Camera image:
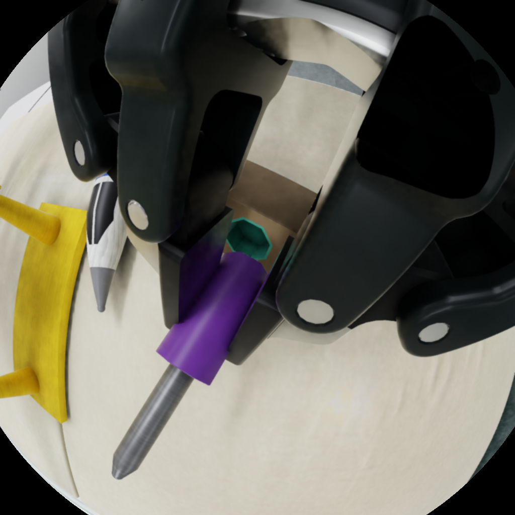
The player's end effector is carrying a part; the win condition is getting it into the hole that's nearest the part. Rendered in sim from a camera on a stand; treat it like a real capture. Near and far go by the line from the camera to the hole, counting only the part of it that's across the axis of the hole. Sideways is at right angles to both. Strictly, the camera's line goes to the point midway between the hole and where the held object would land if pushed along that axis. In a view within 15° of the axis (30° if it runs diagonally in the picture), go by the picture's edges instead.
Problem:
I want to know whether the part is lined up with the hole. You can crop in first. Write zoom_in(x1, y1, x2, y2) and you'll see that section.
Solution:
zoom_in(100, 180, 360, 440)
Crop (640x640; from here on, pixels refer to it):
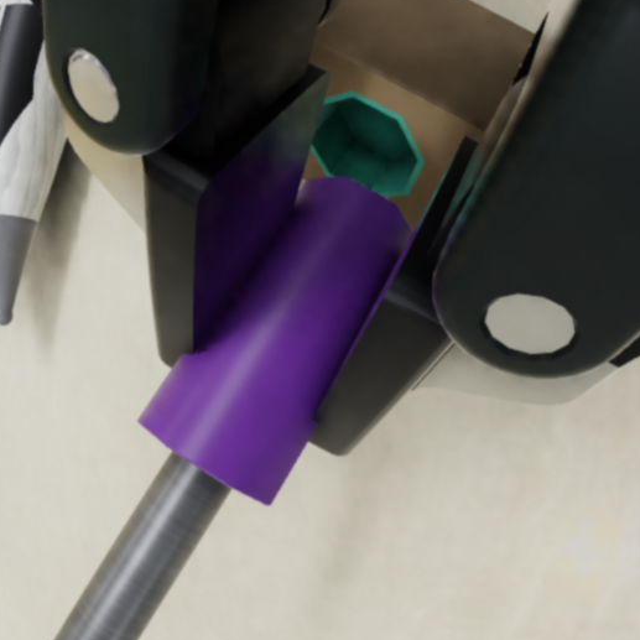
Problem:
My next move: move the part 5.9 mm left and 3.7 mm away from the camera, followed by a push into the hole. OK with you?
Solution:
Not yet. Tilt the part's rear end 8 deg toward the camera, pivoting on its leading end. Then make that move, and push it straight in.
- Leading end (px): [359, 220]
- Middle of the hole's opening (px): [360, 149]
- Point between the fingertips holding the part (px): [283, 356]
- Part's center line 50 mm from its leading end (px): [151, 550]
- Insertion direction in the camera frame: [0.40, -0.63, 0.66]
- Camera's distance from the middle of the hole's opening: 8.4 cm
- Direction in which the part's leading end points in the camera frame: [0.44, -0.71, 0.54]
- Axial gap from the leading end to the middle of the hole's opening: 14.6 mm
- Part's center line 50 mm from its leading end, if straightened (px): [142, 558]
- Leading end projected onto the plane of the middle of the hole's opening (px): [401, 157]
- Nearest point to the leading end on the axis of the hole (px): [316, 208]
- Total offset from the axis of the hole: 7.0 mm
